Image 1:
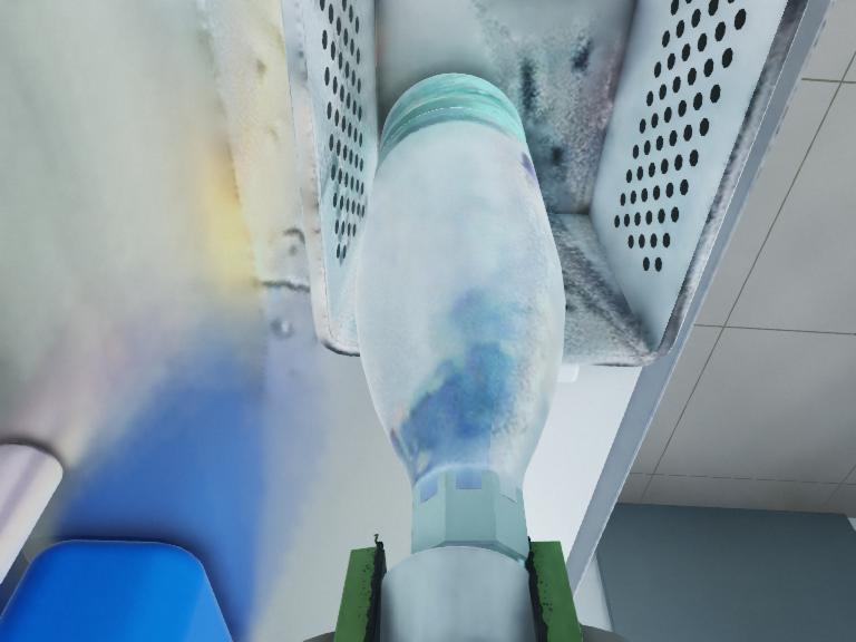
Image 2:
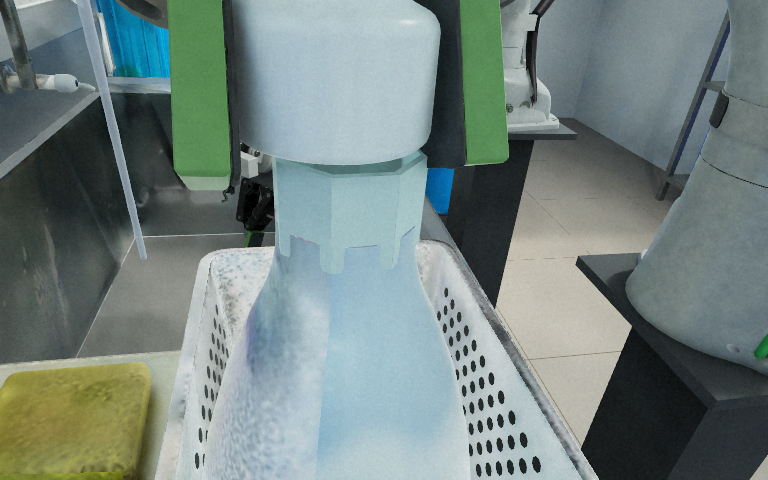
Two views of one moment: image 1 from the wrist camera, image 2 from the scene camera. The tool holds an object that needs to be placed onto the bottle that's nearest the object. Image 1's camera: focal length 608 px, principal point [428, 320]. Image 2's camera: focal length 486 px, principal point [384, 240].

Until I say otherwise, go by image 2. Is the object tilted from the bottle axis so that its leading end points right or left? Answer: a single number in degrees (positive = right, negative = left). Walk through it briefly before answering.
Leading end at [332, 132]
20 mm back along its center line: [334, 9]
If it were straight, that would be at [333, 9]
The difference has a component of 1.2 px right
At about 6.37 px/mm, that's 1.2 / 6.37 = 0.2 mm
Its back end leans asin(0.2 / 20) = 1° that way, so its leading end points left
So: -1
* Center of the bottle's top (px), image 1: [469, 572]
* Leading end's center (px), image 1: [456, 583]
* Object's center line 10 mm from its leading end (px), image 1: [458, 628]
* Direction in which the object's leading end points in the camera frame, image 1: [0.01, -0.63, 0.77]
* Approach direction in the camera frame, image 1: [0.01, -0.63, 0.78]
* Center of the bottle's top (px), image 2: [349, 146]
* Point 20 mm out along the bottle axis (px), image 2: [352, 28]
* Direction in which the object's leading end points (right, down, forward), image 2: [-0.07, 0.86, 0.51]
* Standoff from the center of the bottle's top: 2.7 mm
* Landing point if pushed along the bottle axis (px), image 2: [332, 146]
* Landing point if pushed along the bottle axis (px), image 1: [456, 572]
